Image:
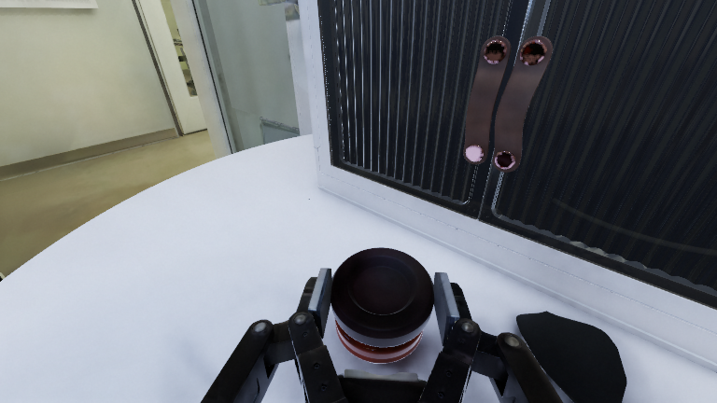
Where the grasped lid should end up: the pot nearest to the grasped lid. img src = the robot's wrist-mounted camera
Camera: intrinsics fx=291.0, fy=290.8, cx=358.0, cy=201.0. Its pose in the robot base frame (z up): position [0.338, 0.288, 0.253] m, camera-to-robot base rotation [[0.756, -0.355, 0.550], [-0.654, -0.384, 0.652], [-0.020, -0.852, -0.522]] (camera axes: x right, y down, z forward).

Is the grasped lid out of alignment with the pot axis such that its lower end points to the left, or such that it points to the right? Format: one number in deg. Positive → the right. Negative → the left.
1
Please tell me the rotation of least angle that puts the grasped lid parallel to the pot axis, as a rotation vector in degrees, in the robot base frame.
[-4, 5, 0]
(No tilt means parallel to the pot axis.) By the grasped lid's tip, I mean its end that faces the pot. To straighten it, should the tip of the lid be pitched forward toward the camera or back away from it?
The tip should be pitched forward toward the camera.
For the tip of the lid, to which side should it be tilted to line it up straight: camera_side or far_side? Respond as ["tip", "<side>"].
["tip", "camera_side"]
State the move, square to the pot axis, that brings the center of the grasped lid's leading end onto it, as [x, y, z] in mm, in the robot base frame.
[4.2, 5.5, 0.0]
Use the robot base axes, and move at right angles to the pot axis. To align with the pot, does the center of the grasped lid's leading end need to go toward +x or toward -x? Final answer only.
+x
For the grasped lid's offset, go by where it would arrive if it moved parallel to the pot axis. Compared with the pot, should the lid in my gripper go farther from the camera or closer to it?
It should go farther from the camera.
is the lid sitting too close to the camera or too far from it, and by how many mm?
too close to the camera, 6.9 mm
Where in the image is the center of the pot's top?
(379, 308)
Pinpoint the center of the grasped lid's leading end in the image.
(381, 298)
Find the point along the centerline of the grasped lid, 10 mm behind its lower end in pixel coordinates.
(381, 289)
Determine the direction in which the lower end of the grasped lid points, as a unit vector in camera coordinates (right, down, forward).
[0.04, 0.79, 0.61]
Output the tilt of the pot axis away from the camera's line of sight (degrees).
38
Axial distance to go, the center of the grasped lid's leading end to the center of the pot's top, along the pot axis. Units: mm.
18.7 mm
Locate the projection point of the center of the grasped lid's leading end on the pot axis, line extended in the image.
(379, 290)
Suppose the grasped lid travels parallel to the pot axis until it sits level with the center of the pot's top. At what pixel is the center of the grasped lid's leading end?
(380, 316)
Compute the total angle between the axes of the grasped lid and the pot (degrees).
6
